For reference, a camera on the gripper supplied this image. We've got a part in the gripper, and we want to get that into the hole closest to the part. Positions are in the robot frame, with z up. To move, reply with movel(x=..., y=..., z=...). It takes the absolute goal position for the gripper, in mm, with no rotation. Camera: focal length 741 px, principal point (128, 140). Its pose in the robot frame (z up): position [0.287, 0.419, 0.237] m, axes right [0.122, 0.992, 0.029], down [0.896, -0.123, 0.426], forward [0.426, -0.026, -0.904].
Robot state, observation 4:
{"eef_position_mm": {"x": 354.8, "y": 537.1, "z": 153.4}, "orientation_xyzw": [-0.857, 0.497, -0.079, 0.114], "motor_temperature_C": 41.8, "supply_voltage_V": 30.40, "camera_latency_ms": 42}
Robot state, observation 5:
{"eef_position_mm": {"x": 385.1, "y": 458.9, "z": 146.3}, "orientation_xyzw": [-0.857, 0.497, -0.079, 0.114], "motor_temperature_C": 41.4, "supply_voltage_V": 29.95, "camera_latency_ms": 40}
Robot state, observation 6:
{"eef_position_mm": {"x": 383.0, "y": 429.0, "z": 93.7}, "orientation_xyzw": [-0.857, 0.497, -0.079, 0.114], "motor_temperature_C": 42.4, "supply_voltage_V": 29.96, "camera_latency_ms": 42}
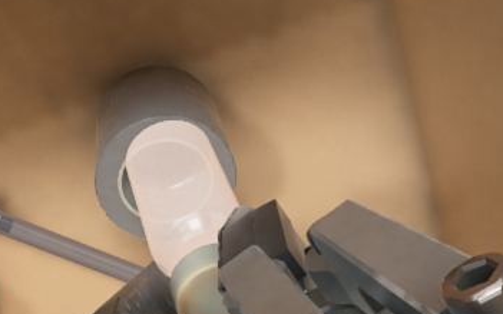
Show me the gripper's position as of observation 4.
{"x": 354.8, "y": 537.1, "z": 153.4}
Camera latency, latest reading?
42 ms
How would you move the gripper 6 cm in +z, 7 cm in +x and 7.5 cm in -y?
movel(x=453.0, y=354.0, z=153.7)
